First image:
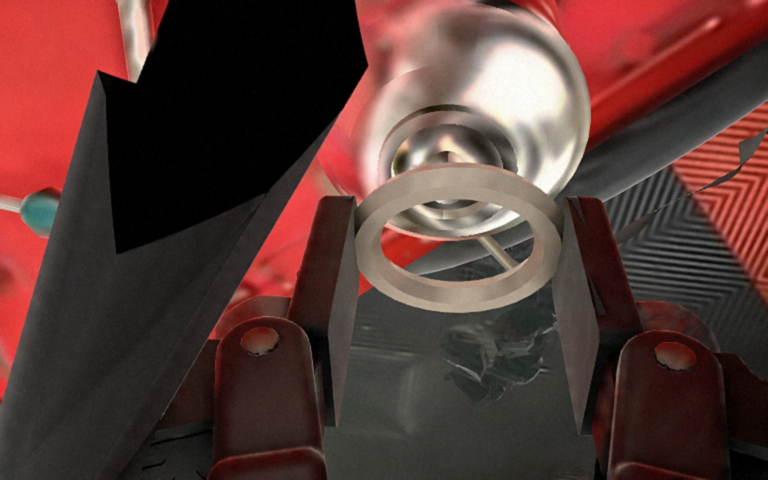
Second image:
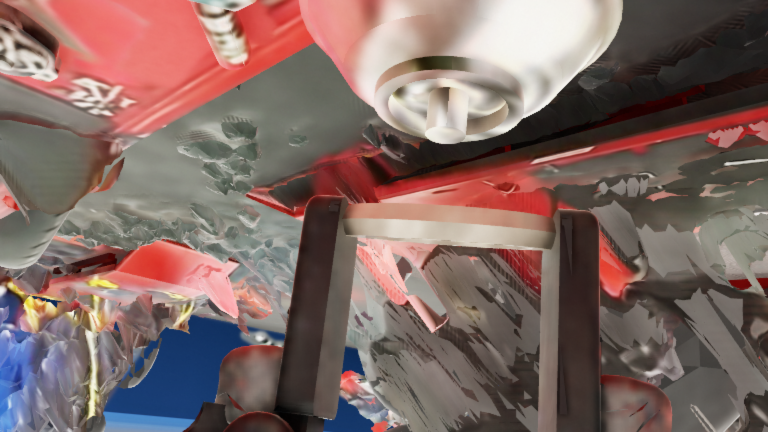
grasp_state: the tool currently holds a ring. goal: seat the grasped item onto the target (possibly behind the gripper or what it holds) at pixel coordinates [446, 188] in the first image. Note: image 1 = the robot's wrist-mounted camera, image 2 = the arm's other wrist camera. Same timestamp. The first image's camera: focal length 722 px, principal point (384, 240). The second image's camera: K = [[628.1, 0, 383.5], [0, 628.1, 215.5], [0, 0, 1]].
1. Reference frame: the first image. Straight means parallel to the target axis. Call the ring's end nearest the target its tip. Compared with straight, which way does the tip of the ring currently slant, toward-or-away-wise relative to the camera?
Toward the camera

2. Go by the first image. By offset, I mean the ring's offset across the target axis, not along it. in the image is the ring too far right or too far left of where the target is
too far right

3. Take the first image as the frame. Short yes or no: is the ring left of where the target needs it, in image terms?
No
